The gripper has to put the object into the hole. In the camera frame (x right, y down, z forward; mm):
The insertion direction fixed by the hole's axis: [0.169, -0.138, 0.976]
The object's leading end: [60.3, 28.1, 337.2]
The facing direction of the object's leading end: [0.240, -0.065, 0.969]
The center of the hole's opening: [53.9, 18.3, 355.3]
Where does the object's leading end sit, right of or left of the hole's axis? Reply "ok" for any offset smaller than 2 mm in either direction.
Right
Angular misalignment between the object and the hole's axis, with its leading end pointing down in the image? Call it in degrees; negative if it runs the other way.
4
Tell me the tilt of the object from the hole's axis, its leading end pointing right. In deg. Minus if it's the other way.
4
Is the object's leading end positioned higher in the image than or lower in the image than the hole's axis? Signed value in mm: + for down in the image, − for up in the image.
7.2
